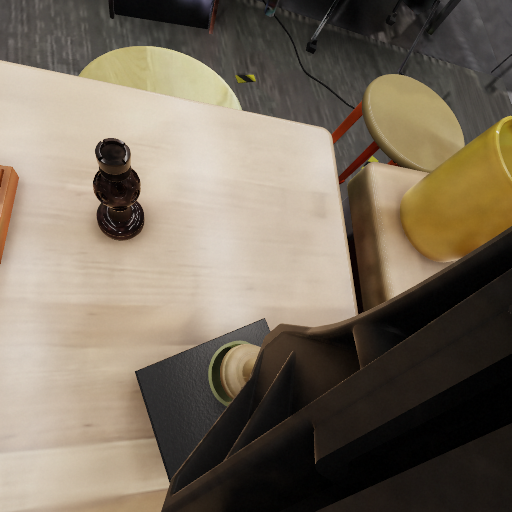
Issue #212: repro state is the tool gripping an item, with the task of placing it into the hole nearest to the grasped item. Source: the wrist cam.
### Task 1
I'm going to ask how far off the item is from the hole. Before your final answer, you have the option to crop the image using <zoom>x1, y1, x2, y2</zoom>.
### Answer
<zoom>190, 330, 290, 430</zoom>
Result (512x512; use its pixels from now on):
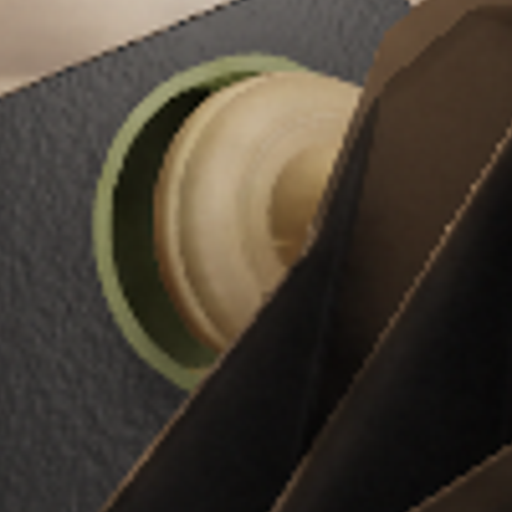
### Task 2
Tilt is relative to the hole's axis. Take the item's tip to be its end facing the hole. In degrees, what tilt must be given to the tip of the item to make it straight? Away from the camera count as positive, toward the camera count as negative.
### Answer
+9°
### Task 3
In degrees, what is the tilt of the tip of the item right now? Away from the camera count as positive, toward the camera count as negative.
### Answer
-9°
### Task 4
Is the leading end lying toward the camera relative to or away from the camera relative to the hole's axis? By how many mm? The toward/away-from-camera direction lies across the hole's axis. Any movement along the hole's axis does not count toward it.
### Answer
1.6 mm away
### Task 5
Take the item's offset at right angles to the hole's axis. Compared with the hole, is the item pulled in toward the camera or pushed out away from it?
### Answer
Pushed out
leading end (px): [279, 221]
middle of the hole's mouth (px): [254, 224]
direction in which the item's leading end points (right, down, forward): [-0.46, 0.32, 0.83]
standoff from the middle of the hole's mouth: 4.4 mm
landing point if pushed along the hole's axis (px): [267, 221]
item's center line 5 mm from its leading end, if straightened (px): [292, 221]
